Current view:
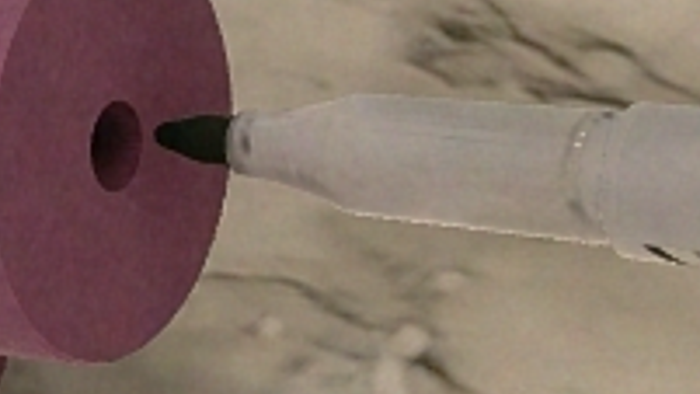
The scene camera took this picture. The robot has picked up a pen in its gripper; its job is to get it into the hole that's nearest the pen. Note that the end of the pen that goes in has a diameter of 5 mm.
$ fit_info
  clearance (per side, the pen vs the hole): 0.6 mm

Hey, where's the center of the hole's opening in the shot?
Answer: [116, 146]
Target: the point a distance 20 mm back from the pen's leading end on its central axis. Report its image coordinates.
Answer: [410, 158]
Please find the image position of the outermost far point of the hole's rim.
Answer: [141, 148]
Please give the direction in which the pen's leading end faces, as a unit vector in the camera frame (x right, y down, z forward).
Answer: [-0.89, -0.11, 0.45]
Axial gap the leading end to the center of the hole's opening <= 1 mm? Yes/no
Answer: Yes
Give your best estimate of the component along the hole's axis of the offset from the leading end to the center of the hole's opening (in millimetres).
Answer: 0.5
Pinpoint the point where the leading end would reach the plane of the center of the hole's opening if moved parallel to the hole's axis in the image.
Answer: [150, 133]
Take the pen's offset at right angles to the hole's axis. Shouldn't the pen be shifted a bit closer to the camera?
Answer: Yes
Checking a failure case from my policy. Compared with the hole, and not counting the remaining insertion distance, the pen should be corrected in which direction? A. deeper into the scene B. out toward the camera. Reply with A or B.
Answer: B
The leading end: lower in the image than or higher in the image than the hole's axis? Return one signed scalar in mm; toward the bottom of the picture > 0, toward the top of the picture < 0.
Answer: -1.1
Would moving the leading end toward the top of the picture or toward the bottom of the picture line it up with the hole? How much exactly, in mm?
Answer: 1.1 mm down
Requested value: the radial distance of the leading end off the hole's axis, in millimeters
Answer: 4.1
